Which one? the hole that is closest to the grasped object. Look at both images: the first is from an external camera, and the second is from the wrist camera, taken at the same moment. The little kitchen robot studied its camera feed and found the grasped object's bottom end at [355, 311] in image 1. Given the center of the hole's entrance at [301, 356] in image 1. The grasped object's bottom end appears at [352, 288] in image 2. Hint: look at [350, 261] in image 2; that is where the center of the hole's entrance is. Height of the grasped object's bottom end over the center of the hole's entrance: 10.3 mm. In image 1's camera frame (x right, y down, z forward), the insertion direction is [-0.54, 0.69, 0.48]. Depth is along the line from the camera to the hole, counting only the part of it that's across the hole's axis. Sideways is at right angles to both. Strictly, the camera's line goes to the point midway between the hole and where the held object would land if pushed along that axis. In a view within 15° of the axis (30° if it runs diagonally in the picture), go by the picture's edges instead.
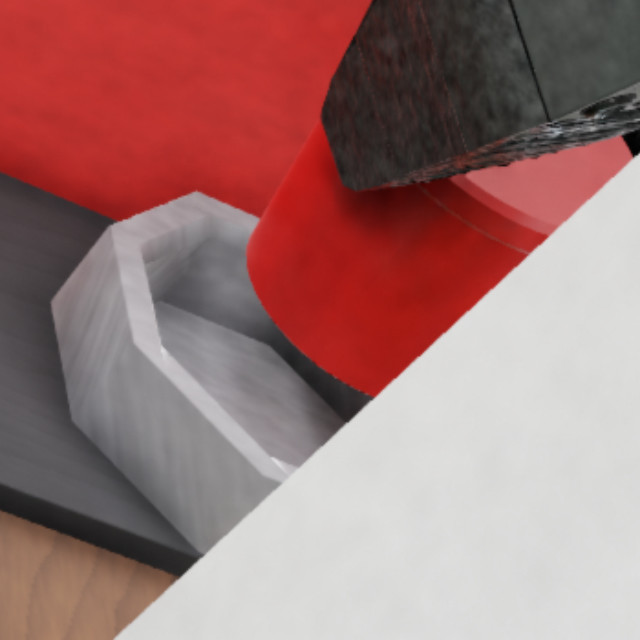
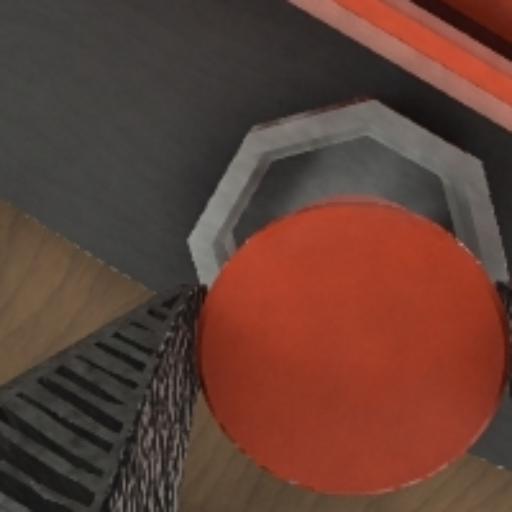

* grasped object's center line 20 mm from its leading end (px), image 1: [444, 198]
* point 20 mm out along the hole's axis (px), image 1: [392, 245]
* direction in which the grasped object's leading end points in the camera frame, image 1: [-0.50, 0.69, 0.52]
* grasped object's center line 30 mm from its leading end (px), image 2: [352, 352]
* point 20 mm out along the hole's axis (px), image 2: [357, 293]
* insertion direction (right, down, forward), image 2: [-0.06, -0.02, 1.00]
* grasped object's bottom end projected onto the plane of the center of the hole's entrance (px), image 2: [349, 272]
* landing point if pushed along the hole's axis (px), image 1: [309, 367]
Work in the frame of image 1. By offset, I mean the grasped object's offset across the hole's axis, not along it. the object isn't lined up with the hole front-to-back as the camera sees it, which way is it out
forward, toward the camera
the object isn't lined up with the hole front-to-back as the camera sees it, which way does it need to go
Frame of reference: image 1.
back, away from the camera
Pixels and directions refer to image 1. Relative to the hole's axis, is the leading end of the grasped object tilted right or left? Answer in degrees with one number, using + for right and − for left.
1.4
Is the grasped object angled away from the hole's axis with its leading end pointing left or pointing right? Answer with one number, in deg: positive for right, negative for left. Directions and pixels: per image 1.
1.4
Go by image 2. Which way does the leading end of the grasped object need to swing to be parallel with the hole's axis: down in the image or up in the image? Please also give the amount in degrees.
0.0°
